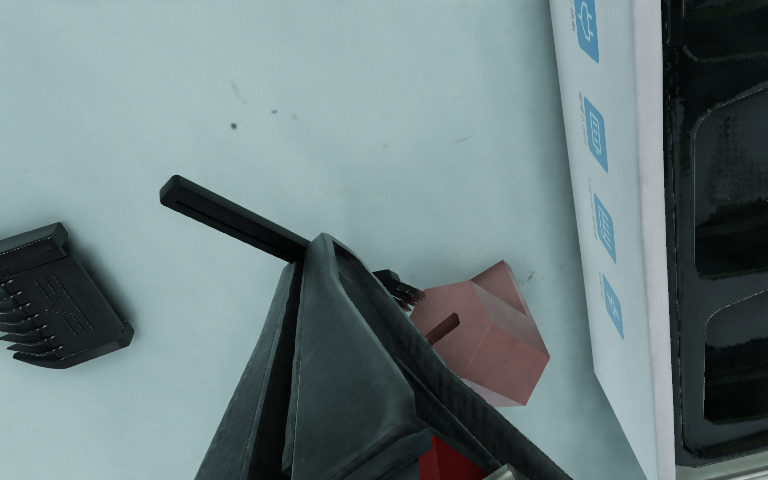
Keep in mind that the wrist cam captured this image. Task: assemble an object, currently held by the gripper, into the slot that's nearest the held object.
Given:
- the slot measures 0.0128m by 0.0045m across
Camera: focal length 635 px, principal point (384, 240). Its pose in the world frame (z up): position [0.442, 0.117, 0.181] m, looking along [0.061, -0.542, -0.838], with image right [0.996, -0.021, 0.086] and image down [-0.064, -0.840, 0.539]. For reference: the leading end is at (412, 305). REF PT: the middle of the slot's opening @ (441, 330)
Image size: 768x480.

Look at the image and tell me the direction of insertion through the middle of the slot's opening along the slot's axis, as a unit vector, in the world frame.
[0.67, -0.70, -0.27]

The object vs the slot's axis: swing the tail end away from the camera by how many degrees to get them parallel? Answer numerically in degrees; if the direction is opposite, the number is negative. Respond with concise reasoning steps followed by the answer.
If it were straight, the object would be seen about 45° from end-on
It's seen about 43° from end-on
Its tail end leans 45 - 43 = 2° toward the camera, so its leading end points away from the camera
=> 2

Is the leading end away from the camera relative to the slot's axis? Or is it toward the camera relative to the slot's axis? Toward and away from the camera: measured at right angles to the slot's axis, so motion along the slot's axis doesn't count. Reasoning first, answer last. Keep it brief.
Leading end at (412, 305), slot at (441, 330)
Gap along the axis ≈ 5.7 mm
Pushed straight in, it lands at (425, 312)
Its miss has a component of 22.8 px away from the camera
Scale that way ≈ 2.61 px/mm
Offset = 22.8 / 2.61 = 8.7 mm
=> away

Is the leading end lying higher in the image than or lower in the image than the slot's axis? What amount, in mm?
2.2 mm higher

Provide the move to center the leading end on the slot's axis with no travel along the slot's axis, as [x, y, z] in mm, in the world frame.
[3.5, 0.1, 8.3]

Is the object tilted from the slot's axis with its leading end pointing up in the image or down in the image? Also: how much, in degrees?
2° up

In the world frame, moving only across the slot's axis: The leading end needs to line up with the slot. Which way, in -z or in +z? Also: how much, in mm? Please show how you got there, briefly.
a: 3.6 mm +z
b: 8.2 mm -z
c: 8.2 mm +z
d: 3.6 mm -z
Move down in the image ≈ 2.2 mm, along [-0.52, -0.69, 0.50]
Move away from the camera ≈ -8.7 mm, along [-0.53, -0.19, -0.82]
z: 2.2 × 0.5 + -8.7 × -0.82 = 8.2 mm
=> c
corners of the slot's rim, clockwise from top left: (422, 337), (455, 310), (461, 323), (427, 349)
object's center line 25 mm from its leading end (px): (352, 277)
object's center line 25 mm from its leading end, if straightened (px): (352, 273)
